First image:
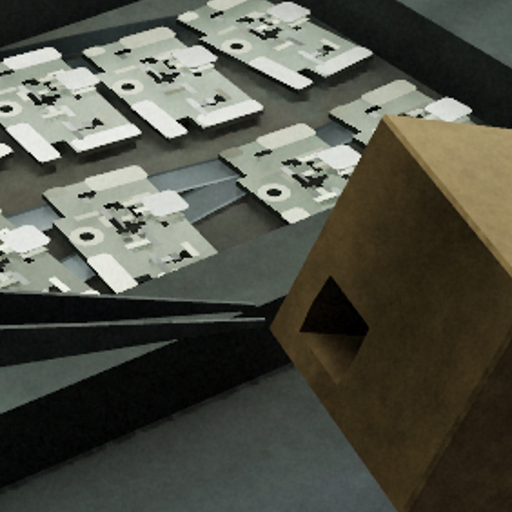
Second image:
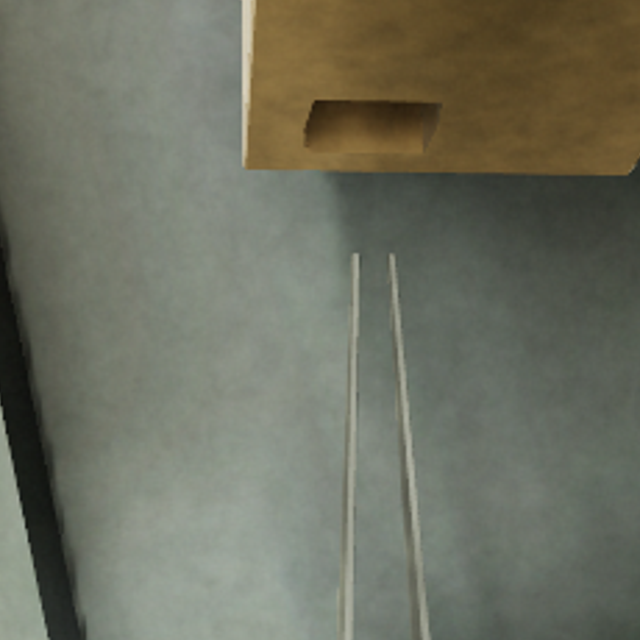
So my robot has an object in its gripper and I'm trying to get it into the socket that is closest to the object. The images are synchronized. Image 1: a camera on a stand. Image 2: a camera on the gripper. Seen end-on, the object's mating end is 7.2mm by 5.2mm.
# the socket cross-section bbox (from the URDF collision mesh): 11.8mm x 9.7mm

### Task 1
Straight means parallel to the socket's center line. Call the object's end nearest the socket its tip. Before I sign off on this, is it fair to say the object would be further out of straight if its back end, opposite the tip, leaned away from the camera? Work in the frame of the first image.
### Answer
Yes

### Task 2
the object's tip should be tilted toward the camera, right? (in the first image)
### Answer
no

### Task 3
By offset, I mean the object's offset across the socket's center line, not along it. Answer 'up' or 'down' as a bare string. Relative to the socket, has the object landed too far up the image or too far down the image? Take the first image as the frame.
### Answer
up

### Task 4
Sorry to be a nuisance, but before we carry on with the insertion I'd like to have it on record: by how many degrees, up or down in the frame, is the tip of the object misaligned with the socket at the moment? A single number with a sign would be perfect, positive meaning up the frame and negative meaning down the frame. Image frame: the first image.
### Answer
+5°

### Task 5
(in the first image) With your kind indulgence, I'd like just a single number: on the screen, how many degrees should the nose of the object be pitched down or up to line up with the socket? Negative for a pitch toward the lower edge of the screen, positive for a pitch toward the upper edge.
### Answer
-5°
